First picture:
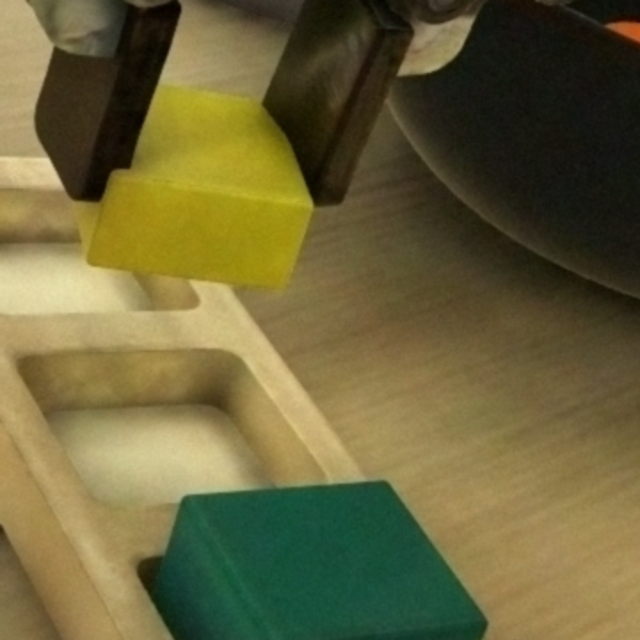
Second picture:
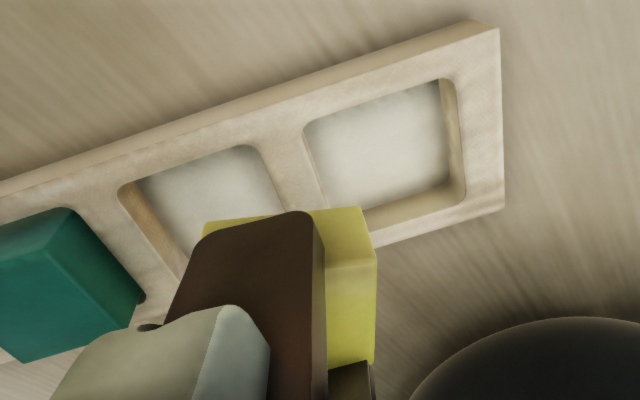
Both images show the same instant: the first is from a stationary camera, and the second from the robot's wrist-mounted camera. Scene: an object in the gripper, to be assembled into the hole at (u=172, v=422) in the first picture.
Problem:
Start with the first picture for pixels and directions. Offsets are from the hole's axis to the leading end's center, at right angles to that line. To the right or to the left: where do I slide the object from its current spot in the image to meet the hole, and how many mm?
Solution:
To the right, 8.5 mm
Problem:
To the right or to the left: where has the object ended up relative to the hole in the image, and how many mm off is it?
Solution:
To the left, 8.5 mm
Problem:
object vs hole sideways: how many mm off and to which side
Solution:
8.5 mm, left
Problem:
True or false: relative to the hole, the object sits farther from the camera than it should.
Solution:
True
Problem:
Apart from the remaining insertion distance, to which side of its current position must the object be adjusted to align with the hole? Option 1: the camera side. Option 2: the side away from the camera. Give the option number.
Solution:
1
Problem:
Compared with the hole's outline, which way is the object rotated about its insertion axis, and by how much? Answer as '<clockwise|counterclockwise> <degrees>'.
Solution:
clockwise 13
